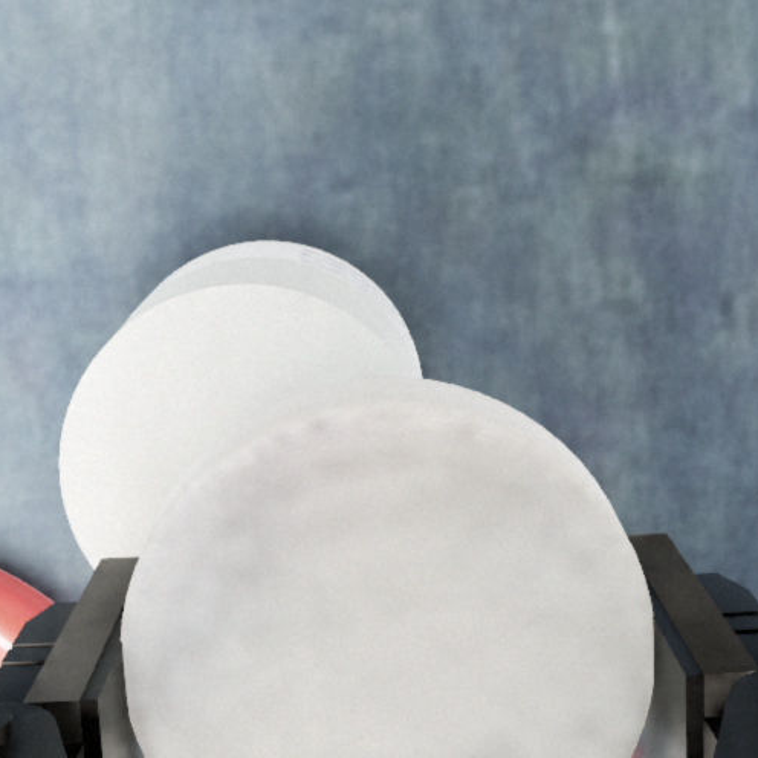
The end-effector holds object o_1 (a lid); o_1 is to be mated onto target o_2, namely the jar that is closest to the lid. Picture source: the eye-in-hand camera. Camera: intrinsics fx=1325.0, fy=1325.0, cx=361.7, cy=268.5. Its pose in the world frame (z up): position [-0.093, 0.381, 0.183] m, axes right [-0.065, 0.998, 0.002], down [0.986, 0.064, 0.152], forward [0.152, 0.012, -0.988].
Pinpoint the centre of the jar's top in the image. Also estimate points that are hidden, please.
(247, 469)
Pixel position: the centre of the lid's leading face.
(386, 617)
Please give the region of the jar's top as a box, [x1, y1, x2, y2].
[58, 282, 437, 648]
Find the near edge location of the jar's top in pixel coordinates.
(265, 283)
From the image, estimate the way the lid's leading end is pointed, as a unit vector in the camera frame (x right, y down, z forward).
[0.00, -0.18, 0.98]
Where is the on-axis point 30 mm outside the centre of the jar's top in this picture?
(223, 555)
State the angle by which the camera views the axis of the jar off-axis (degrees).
18.0
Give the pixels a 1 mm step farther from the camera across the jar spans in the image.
7.5
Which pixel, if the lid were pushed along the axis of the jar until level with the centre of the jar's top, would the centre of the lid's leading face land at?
(381, 511)
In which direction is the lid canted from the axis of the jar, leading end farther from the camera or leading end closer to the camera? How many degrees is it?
1.5° closer
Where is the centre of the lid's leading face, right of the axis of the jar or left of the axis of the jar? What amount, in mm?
17.6 mm right
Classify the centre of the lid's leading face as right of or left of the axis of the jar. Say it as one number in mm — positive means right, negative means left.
17.6
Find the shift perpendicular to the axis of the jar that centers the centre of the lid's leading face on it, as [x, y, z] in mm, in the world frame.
[-4.4, -17.4, 0.0]
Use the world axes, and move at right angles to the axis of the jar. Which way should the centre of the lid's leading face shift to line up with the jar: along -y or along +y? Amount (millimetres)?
17.4 mm -y
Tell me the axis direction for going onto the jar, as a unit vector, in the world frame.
[0.00, 0.00, -1.00]
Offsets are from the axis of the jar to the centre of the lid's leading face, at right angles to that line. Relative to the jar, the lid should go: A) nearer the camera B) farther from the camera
A
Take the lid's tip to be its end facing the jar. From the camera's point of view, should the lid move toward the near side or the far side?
Toward the near side.
